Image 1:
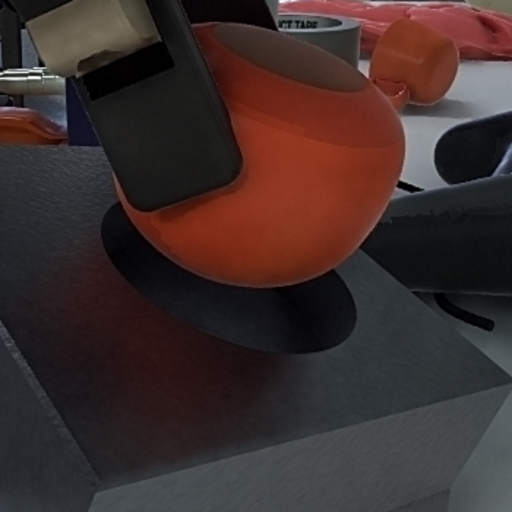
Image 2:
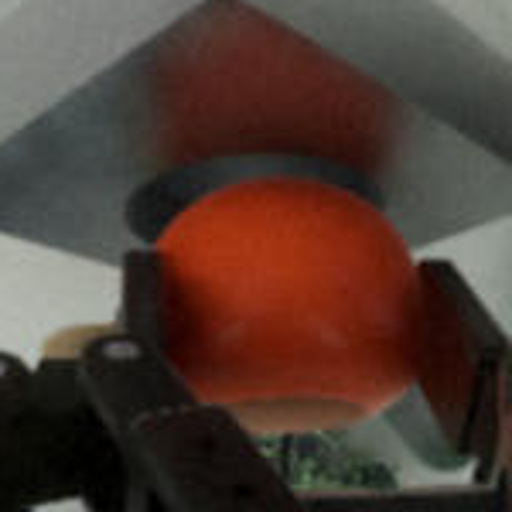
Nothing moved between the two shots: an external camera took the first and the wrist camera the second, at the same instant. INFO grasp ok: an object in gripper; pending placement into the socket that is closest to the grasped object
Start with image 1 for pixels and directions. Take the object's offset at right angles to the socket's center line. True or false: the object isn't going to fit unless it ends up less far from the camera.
True
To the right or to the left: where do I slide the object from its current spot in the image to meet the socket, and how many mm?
To the right, 5 mm
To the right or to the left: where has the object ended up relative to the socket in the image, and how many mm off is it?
To the left, 5 mm
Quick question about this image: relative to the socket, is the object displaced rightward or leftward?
It's displaced leftward.
